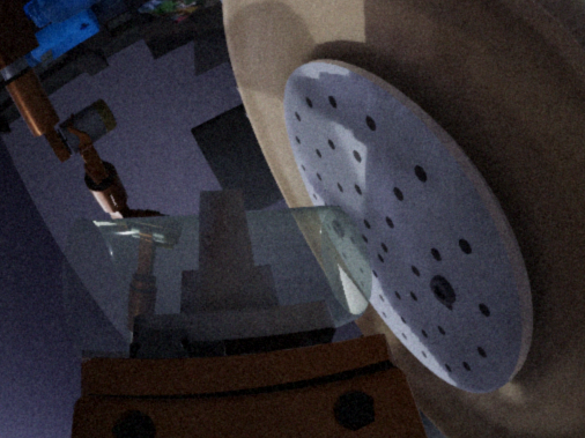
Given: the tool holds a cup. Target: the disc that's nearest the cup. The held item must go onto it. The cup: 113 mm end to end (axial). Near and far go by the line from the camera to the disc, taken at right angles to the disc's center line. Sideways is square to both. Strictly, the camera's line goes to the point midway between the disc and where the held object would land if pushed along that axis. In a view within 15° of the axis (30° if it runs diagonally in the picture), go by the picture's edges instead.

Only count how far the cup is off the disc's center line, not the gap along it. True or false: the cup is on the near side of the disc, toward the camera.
False

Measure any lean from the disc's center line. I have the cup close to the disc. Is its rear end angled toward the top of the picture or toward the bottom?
Top

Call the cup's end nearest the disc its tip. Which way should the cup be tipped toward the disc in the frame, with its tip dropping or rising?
rising

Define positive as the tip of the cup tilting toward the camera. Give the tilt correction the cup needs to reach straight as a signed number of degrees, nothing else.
14
